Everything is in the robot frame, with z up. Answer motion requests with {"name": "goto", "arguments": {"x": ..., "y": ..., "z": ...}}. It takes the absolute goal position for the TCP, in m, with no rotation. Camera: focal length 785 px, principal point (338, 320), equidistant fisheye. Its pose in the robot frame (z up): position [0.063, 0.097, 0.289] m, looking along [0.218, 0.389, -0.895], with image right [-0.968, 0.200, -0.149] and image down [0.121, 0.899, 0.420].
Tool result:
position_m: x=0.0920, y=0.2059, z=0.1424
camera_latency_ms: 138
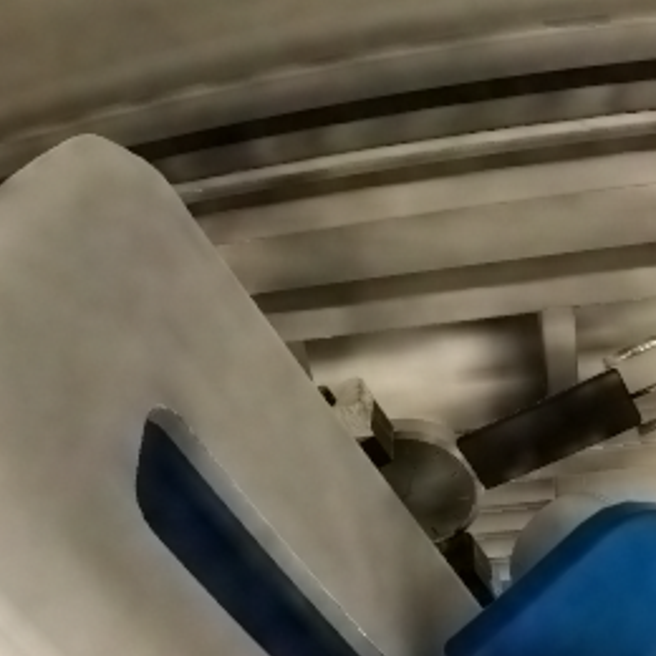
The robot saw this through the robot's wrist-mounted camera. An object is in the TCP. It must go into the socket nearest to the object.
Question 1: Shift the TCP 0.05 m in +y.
{"name": "goto", "arguments": {"x": 0.0920, "y": 0.2559, "z": 0.1424}}
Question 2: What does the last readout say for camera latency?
138 ms
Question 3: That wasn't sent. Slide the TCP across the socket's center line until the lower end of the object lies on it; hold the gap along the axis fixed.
{"name": "goto", "arguments": {"x": 0.0909, "y": 0.2040, "z": 0.1424}}
